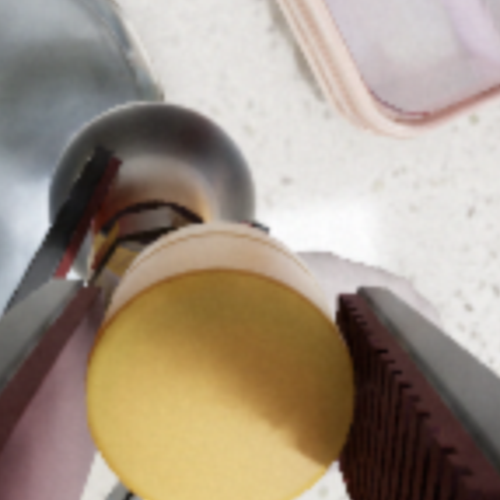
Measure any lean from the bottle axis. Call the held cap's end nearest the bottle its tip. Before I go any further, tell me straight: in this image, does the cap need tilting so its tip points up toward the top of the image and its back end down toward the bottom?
No
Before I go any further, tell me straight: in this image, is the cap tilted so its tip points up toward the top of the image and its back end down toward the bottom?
Yes
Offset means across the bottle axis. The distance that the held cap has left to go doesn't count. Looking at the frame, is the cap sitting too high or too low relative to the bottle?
Too high
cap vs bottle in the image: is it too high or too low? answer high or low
high
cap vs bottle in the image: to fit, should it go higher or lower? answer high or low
low
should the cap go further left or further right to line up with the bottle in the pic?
further left
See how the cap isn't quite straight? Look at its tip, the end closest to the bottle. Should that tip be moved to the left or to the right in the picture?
Left
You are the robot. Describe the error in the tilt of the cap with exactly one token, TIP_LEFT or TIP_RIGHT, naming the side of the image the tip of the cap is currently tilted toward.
TIP_RIGHT
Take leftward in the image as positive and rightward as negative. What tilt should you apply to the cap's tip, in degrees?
5°
